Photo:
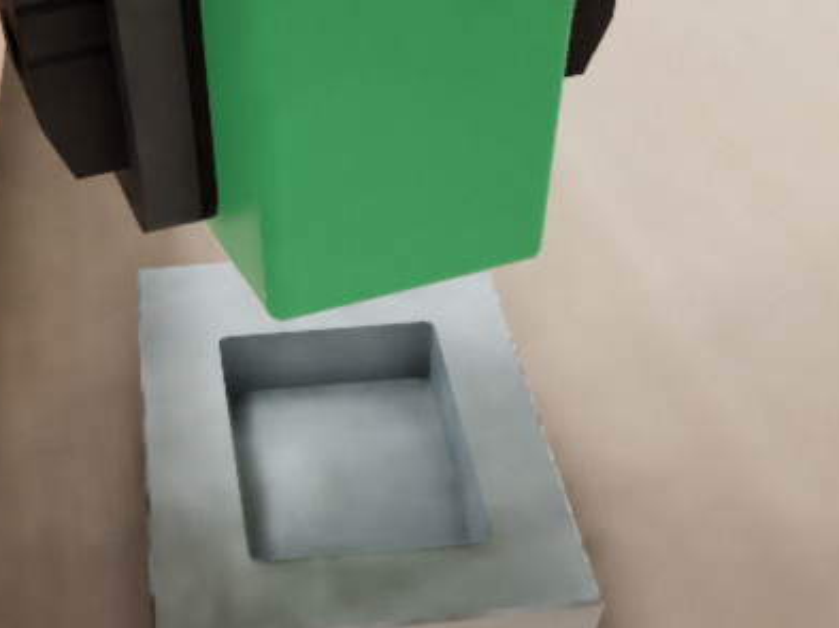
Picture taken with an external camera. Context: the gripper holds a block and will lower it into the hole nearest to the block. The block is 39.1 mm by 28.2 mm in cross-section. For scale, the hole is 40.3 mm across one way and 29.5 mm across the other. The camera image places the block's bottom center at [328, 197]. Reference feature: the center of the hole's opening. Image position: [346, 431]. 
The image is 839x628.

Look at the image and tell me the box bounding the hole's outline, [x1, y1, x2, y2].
[218, 319, 495, 566]

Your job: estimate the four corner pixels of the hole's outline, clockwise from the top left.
[218, 337], [432, 319], [495, 540], [243, 566]

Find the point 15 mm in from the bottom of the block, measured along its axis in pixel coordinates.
[324, 46]

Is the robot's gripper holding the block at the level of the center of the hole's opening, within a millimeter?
no

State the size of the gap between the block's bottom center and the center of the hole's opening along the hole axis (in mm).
33 mm

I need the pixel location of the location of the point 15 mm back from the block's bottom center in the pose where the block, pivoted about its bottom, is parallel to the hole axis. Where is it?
[328, 51]

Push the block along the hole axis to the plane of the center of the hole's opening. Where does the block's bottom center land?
[330, 435]

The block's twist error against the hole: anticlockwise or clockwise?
The twist error is anticlockwise.

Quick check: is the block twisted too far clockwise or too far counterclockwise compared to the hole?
counterclockwise

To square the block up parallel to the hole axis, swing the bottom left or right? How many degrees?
left, 1°

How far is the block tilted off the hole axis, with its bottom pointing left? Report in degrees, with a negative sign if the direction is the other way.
-1

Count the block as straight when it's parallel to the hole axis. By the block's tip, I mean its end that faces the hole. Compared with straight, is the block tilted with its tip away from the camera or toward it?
It's tilted with its tip toward the camera.

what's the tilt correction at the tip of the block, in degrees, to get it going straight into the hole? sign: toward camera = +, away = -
-4°

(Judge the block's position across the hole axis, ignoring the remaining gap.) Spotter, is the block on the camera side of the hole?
Yes

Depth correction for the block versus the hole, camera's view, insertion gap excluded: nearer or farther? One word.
farther
